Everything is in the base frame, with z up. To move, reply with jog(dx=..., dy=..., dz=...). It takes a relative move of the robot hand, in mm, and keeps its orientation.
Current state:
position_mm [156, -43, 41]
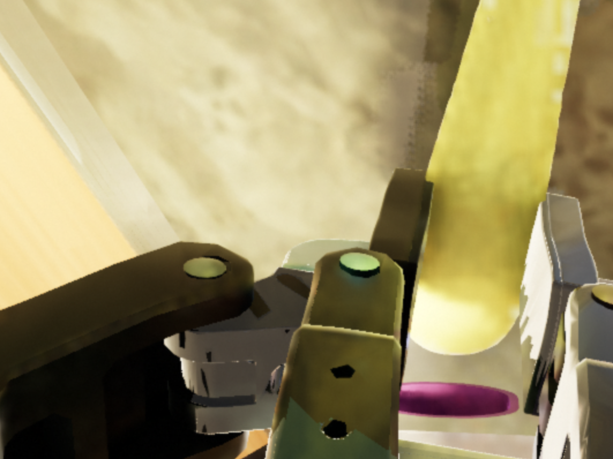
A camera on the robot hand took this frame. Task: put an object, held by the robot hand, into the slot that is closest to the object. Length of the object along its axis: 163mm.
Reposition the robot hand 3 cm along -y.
jog(dx=0, dy=-30, dz=0)
